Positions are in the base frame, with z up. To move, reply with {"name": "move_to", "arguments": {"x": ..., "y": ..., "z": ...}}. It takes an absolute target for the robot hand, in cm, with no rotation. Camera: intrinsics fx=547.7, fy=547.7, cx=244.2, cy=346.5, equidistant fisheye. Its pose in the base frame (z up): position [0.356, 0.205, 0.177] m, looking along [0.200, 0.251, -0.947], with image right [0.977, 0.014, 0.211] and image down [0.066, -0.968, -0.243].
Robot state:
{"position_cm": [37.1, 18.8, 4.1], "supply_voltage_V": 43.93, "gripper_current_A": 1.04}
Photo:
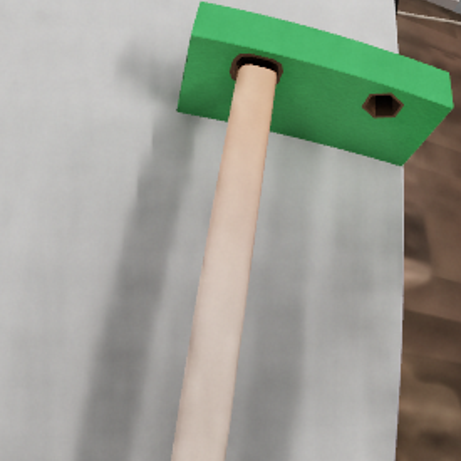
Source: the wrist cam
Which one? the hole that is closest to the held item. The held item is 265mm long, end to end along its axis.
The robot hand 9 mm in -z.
{"name": "move_to", "arguments": {"x": 37.1, "y": 18.8, "z": 3.2}}
